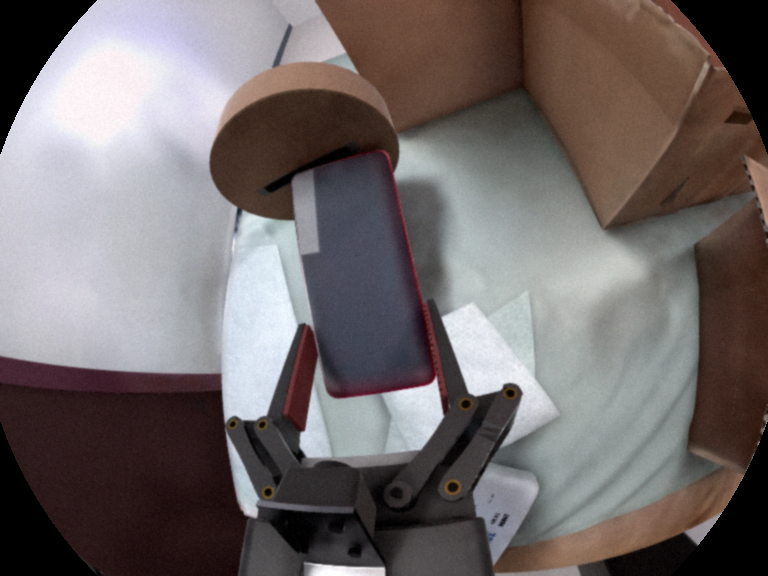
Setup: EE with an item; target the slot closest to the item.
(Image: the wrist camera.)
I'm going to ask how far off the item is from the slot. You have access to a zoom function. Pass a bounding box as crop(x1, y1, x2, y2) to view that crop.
crop(180, 100, 600, 520)
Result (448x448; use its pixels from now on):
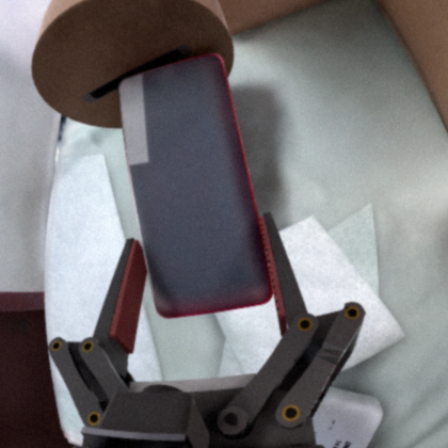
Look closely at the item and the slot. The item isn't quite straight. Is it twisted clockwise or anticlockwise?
clockwise
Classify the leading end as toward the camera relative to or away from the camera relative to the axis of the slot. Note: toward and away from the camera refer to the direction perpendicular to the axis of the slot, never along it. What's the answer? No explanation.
toward
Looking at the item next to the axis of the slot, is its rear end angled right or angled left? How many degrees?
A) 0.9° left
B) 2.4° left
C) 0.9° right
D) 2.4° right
D
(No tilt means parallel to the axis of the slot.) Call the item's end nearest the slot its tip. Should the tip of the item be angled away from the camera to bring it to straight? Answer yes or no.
yes
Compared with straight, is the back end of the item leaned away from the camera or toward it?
Away from the camera
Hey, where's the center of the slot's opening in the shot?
(133, 74)
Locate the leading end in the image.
(168, 67)
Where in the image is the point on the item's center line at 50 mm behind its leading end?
(179, 131)
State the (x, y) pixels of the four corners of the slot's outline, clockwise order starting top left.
(88, 93), (177, 48), (183, 56), (96, 99)
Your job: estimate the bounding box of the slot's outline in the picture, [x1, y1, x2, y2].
[88, 48, 183, 99]
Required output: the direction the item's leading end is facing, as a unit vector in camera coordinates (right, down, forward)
[-0.20, -0.98, 0.07]
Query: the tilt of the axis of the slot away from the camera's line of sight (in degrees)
47.5°
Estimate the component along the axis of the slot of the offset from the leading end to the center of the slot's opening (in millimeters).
4 mm
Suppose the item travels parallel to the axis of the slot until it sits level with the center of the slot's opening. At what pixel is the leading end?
(167, 63)
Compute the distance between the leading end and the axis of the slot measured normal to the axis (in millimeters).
27 mm
